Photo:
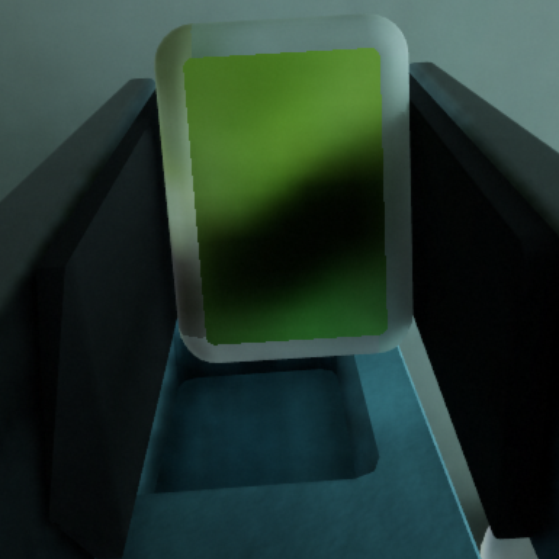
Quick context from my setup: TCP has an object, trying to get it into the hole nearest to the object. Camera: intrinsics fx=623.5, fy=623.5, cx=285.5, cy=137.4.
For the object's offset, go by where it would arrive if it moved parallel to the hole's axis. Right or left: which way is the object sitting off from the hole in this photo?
right
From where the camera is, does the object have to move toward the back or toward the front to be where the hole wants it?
front
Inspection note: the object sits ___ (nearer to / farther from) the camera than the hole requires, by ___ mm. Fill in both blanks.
Farther from, 4 mm
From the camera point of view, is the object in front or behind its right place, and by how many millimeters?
Behind, 4 mm
